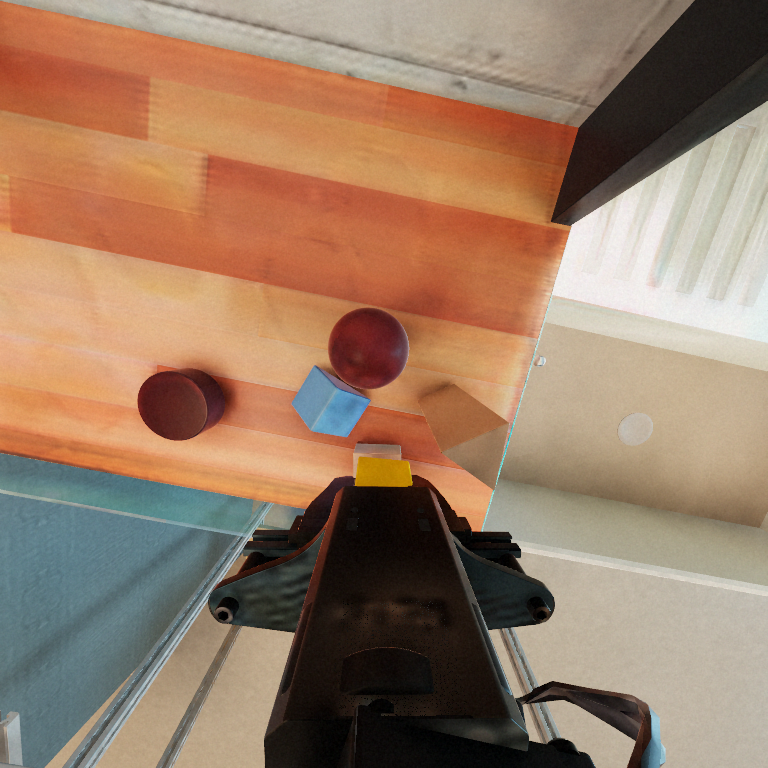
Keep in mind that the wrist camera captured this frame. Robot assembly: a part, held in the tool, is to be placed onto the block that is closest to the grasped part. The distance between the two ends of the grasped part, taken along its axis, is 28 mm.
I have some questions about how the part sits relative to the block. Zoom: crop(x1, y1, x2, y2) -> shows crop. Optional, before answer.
crop(350, 420, 460, 530)
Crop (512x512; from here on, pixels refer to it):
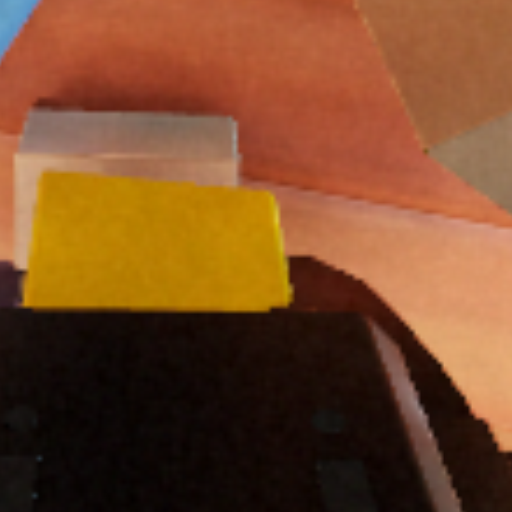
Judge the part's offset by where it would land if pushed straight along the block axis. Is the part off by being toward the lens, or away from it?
Toward the lens, 2 mm.
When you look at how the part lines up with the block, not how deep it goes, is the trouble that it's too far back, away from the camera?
No
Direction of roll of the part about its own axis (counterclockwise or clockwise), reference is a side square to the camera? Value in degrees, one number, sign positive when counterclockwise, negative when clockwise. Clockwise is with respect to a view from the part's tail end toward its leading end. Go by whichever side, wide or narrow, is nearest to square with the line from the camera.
-7
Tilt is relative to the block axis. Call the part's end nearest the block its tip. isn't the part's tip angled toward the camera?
yes
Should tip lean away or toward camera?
away
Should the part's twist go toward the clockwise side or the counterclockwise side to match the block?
counterclockwise
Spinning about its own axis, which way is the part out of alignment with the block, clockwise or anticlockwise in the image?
It's out clockwise.
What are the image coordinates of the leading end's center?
[143, 270]
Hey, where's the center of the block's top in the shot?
[124, 260]
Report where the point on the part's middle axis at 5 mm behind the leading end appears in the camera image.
[143, 299]
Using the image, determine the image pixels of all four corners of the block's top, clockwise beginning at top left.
[14, 151], [241, 159], [231, 365], [11, 357]
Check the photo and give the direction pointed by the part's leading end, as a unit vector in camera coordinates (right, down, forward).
[-0.01, -0.36, 0.93]
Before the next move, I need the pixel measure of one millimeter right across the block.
7.8
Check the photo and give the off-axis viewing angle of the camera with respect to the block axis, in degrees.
30
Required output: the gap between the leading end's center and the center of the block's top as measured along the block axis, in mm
6
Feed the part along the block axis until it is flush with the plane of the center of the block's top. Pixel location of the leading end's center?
[144, 246]
